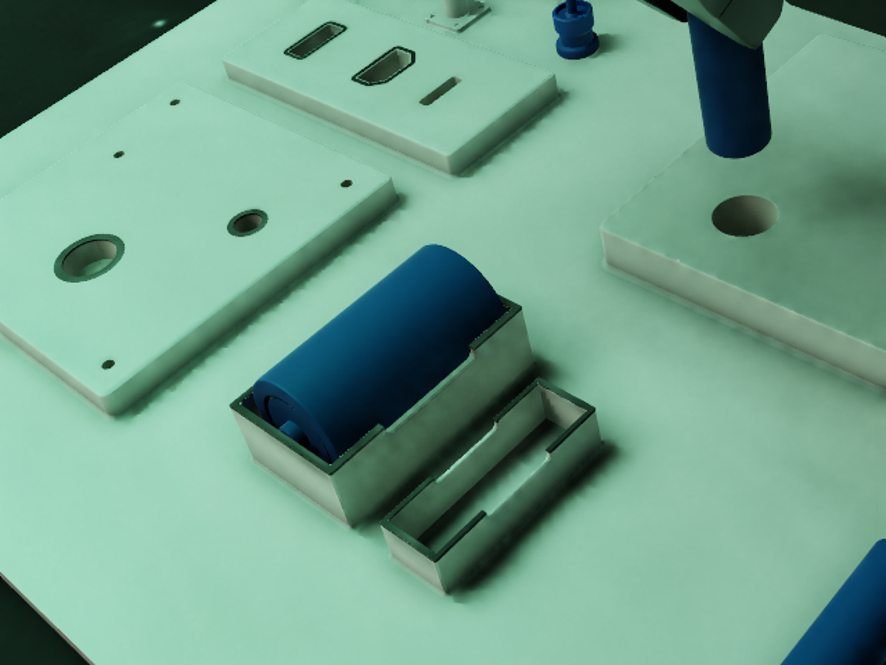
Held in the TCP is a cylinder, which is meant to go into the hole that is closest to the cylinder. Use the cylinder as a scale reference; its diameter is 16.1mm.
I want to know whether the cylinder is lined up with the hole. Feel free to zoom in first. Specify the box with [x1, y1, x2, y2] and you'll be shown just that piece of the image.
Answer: [526, 0, 886, 360]
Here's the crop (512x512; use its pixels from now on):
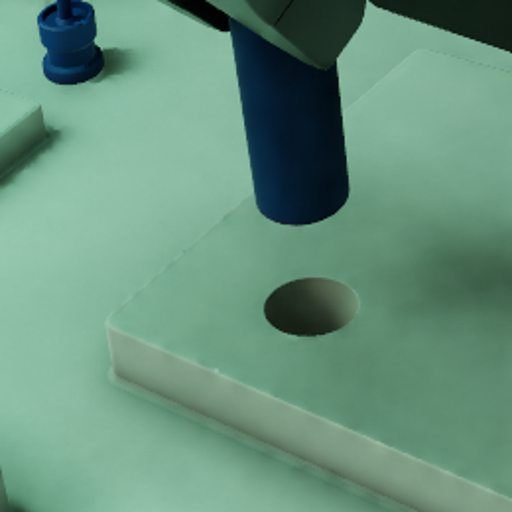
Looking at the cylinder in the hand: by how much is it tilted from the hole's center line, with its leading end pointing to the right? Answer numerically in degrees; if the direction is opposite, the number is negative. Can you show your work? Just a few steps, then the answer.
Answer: Leading end at (302, 195)
30 mm back along its center line: (285, 59)
If it were straight, that would be at (292, 47)
The difference has a component of 7.5 px to the left
At about 6.27 px/mm, that's 7.5 / 6.27 = 1.2 mm
Its rear end leans asin(1.2 / 30) = 2° that way, so its leading end points to the right
So: 2
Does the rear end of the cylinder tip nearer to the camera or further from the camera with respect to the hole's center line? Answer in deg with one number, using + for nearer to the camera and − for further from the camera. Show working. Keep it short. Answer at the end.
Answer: Leading end at (302, 195)
30 mm back along its center line: (285, 59)
If it were straight, that would be at (292, 47)
The difference has a component of 9.9 px nearer to the camera
At about 3.31 px/mm, that's 9.9 / 3.31 = 3.0 mm
Its rear end leans asin(3.0 / 30) = 6° that way, so its leading end points further from the camera
So: 6
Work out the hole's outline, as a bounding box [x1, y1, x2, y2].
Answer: [264, 277, 357, 335]
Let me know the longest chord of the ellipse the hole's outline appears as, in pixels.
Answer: 94
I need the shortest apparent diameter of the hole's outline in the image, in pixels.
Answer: 58
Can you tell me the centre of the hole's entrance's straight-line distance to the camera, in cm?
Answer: 36.3 cm
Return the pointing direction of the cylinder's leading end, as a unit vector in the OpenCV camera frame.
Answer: [0.25, 0.64, 0.73]
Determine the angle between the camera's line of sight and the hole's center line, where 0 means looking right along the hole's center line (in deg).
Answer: 51
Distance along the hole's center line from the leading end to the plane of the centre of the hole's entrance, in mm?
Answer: 24.8 mm
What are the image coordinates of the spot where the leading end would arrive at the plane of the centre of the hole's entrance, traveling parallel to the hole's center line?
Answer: (310, 305)
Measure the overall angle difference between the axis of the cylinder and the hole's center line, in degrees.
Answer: 6
